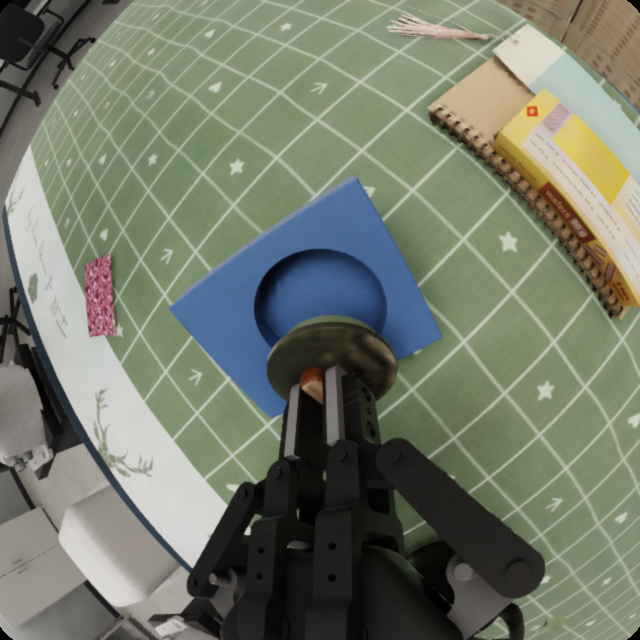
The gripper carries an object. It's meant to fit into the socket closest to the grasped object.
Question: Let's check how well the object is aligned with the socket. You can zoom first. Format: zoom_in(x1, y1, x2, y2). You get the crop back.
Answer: zoom_in(160, 200, 440, 480)
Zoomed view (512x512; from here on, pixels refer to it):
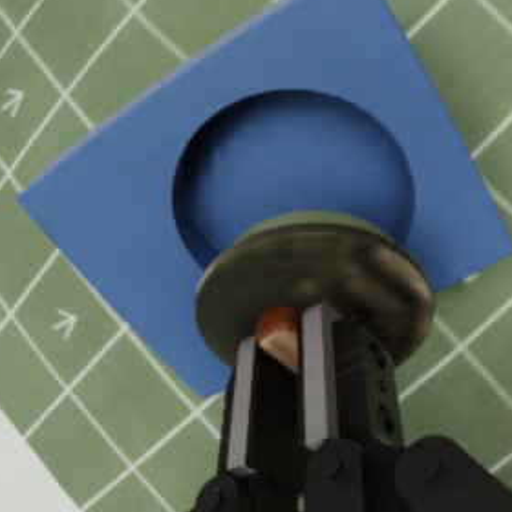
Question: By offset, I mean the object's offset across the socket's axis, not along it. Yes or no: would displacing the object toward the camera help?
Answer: Yes
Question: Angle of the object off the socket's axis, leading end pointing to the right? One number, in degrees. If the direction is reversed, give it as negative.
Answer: 0
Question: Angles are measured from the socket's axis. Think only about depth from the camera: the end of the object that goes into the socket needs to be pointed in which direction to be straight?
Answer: Away from the camera
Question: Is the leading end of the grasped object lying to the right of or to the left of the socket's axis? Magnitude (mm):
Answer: Right, 5.6 mm
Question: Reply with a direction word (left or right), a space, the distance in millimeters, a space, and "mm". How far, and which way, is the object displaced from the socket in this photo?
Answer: right 5.6 mm
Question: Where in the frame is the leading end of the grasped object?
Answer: (314, 283)
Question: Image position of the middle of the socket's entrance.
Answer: (293, 208)
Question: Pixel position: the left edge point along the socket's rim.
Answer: (172, 208)
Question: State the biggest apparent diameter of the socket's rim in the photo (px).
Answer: 243 px
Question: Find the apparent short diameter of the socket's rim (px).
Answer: 216 px
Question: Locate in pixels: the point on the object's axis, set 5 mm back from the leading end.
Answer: (314, 297)
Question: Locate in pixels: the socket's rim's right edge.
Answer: (414, 209)
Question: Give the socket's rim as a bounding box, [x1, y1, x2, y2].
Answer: [172, 88, 414, 306]
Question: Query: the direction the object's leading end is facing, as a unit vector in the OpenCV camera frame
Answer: [0.02, -0.63, 0.78]
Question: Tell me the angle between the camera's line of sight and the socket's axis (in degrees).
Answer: 28°
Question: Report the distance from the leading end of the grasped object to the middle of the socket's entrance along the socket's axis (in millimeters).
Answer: 7.3 mm
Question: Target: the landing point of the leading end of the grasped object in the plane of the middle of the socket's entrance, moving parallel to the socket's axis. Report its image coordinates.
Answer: (314, 268)
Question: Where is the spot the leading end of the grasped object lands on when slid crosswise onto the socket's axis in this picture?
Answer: (292, 222)
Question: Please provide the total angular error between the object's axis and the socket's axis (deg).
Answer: 10°
